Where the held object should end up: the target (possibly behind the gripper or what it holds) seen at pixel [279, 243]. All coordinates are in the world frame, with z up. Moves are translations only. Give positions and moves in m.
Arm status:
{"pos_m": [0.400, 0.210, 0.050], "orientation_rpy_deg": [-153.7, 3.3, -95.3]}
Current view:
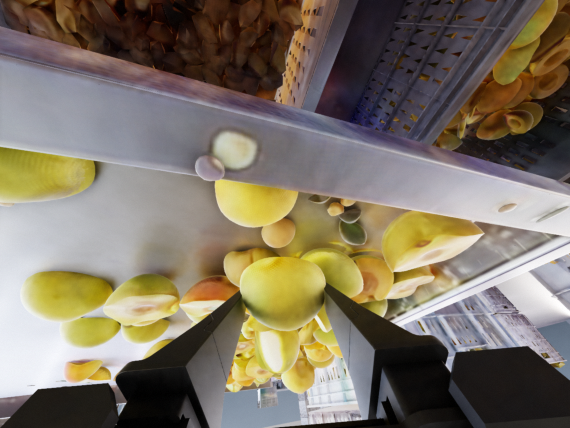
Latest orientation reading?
[-153.7, 3.3, -95.3]

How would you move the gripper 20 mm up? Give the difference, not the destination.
[0.000, 0.000, 0.020]
